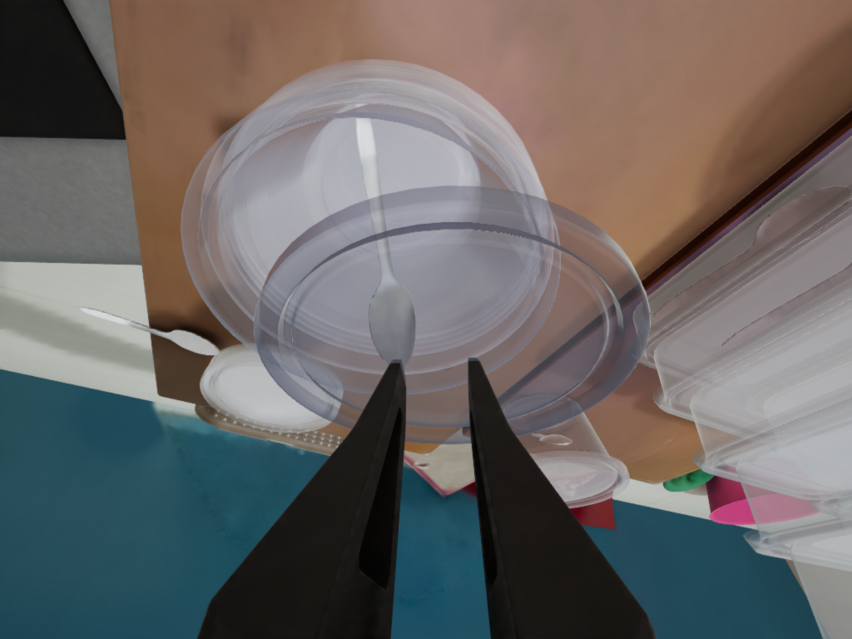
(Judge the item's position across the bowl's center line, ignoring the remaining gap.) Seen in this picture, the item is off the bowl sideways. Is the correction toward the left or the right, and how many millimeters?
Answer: Toward the left, 24.5 mm

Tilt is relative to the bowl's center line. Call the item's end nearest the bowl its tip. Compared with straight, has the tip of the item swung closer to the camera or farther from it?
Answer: closer

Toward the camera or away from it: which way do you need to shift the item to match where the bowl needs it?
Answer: Toward

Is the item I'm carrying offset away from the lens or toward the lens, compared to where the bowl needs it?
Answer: It's offset away from the lens.

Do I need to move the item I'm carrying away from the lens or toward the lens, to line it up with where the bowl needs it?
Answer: I need to move it toward the lens.
